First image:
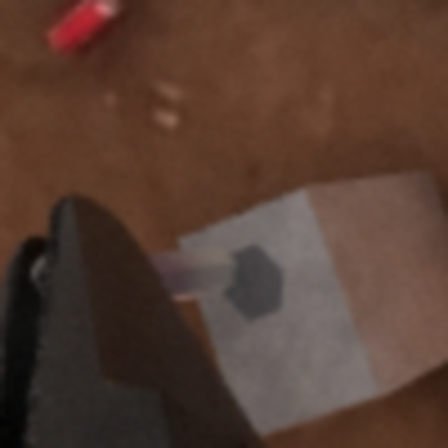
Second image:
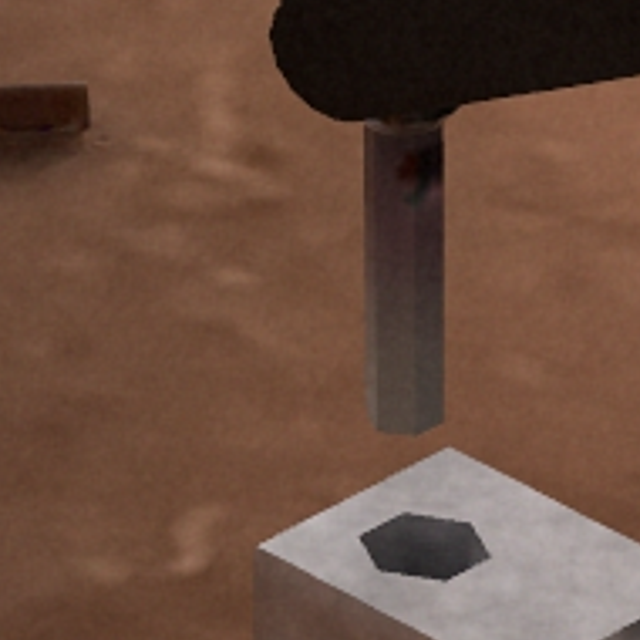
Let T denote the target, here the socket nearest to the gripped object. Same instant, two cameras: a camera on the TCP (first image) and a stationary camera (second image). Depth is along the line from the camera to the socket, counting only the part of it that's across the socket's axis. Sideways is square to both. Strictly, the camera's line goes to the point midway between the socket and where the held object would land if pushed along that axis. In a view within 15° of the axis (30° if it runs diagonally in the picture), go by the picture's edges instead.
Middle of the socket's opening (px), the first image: (253, 282)
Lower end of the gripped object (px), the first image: (216, 270)
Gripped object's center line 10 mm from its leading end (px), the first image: (168, 276)
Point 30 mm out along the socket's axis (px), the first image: (104, 322)
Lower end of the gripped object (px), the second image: (404, 417)
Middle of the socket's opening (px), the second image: (424, 546)
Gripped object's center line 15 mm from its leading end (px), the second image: (403, 182)
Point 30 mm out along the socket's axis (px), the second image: (433, 84)
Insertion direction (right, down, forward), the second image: [-0.03, 0.88, 0.47]
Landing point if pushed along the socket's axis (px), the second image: (402, 532)
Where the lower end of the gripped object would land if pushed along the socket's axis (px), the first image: (248, 262)
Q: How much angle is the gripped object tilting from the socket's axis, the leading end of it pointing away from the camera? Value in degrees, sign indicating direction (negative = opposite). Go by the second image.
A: -2
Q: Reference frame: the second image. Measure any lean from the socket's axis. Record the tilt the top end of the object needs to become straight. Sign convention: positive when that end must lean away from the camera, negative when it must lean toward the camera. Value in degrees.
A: -2°
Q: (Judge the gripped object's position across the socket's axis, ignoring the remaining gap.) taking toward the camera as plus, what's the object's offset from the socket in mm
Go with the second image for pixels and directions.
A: -1.6 mm
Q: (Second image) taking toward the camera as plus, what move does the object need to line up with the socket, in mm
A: +1.6 mm
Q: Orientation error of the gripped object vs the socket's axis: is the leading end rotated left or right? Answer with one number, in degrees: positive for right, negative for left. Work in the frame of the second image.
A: +1
